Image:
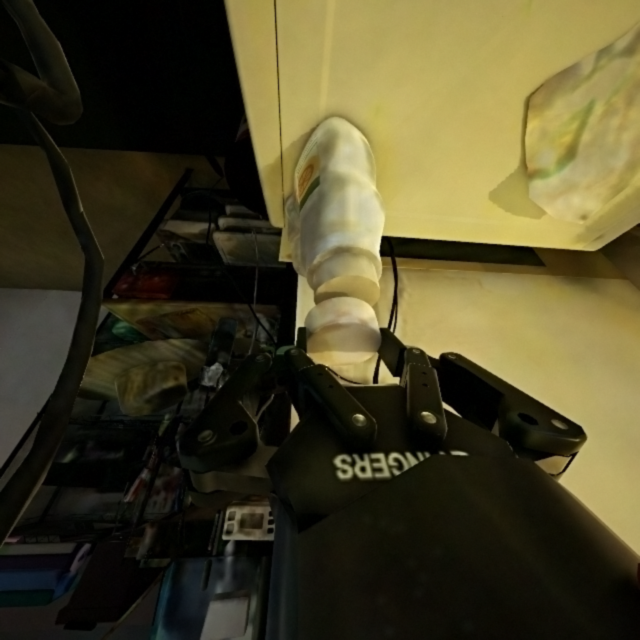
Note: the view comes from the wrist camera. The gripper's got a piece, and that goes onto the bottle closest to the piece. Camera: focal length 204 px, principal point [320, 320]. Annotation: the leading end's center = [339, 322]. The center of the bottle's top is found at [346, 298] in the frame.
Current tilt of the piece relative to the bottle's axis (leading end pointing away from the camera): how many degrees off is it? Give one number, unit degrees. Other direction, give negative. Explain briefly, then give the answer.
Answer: If it were straight, the piece would be seen about 60° from end-on
It's seen about 49° from end-on
Its back end leans 60 - 49 = 11° nearer to the camera, so its leading end points further from the camera
Answer: 11
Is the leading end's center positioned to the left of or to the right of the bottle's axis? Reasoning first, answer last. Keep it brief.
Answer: Leading end at [339, 322], bottle at [346, 298]
Gap along the axis ≈ 13.7 mm
Pushed straight on, it lands at [338, 309]
Its miss has a component of 9.4 px to the left
Scale that way ≈ 1.15 px/mm
Offset = 9.4 / 1.15 = 8.2 mm
Answer: left
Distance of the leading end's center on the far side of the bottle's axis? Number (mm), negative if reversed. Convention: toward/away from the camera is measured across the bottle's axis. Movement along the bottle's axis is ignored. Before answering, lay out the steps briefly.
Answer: Leading end at [339, 322], bottle at [346, 298]
Gap along the axis ≈ 13.7 mm
Pushed straight on, it lands at [338, 309]
Its miss has a component of 10.2 px further from the camera
Scale that way ≈ 0.66 px/mm
Offset = 10.2 / 0.66 = 15.5 mm
Answer: 15.5
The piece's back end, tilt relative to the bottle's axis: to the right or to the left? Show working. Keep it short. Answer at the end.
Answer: Leading end at [339, 322]
20 mm back along its center line: [342, 341]
If it were straight, that would be at [341, 343]
The difference has a component of 1.1 px to the right
At about 1.23 px/mm, that's 1.1 / 1.23 = 0.9 mm
Its back end leans asin(0.9 / 20) = 3° that way, so its leading end points to the left
Answer: right
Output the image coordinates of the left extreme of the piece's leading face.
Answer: [305, 327]
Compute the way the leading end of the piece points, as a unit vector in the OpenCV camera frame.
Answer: [-0.04, -0.73, 0.68]
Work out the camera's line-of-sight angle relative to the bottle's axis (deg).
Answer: 53
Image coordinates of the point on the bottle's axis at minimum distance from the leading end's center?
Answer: [348, 312]
